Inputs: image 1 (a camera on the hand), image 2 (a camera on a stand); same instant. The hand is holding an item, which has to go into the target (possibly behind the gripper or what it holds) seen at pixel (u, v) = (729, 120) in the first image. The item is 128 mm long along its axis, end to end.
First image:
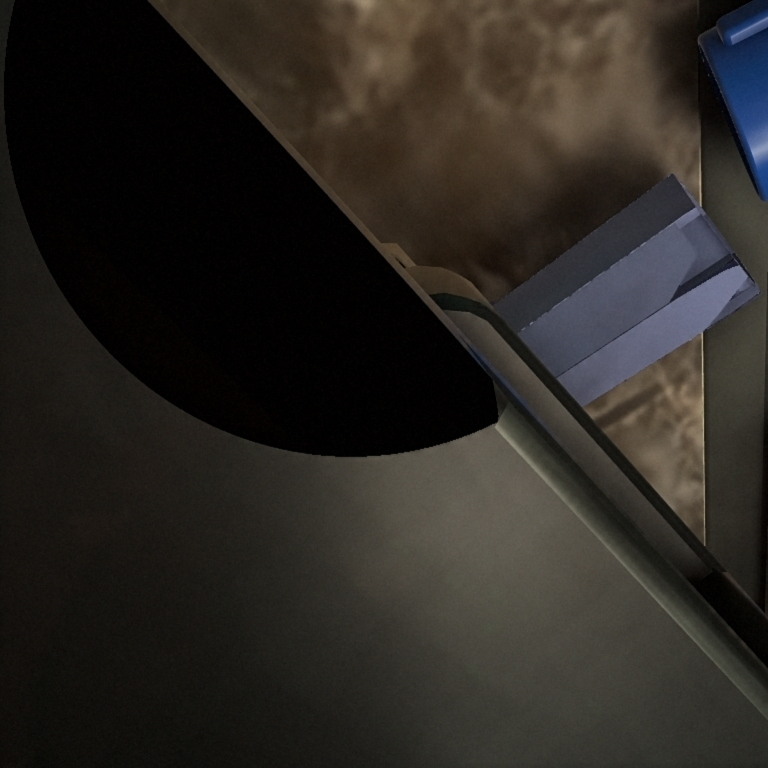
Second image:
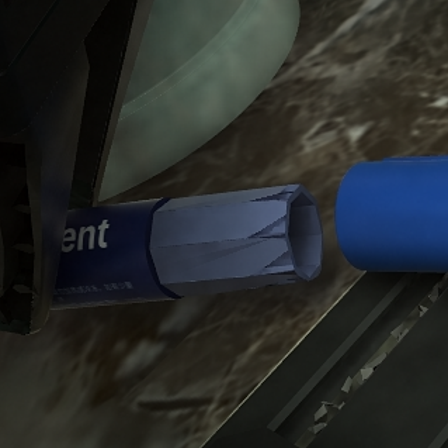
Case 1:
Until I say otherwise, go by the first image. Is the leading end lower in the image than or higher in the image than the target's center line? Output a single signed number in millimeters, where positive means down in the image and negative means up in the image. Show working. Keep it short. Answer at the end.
Leading end at (718,232), target at (729,120)
Gap along the axis ≈ 5.5 mm
Pushed straight in, it lands at (766,212)
Its miss has a component of 98.8 px down in the image
Scale that way ≈ 8.56 px/mm
Offset = 98.8 / 8.56 = 11.5 mm
Final answer: 11.5
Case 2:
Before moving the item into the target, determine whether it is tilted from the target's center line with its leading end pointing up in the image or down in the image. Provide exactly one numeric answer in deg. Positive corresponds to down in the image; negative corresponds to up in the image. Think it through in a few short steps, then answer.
Leading end at (718,232)
20 mm back along its center line: (579,327)
If it were straight, that would be at (561,296)
The difference has a component of 34.5 px down in the image
At about 7.62 px/mm, that's 34.5 / 7.62 = 4.5 mm
Its rear end leans asin(4.5 / 20) = 13° that way, so its leading end points up in the image
Final answer: -13
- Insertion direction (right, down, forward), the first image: [0.83, -0.33, -0.44]
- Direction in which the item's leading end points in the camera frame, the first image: [0.72, -0.53, -0.45]
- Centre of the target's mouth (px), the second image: (363,216)
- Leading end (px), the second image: (305,233)
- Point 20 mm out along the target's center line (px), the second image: (279,216)
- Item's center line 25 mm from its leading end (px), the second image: (186,246)
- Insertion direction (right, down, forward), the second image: [0.87, 0.02, -0.50]
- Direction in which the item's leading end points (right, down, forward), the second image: [0.95, -0.09, -0.31]
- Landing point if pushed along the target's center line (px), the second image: (330,234)
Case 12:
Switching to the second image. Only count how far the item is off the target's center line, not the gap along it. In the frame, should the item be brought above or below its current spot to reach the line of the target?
Above
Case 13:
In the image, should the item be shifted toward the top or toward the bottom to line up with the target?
Toward the top
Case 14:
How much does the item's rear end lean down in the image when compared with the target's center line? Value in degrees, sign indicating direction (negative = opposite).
6
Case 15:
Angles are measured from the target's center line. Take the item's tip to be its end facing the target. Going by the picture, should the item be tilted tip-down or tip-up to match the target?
tip-down
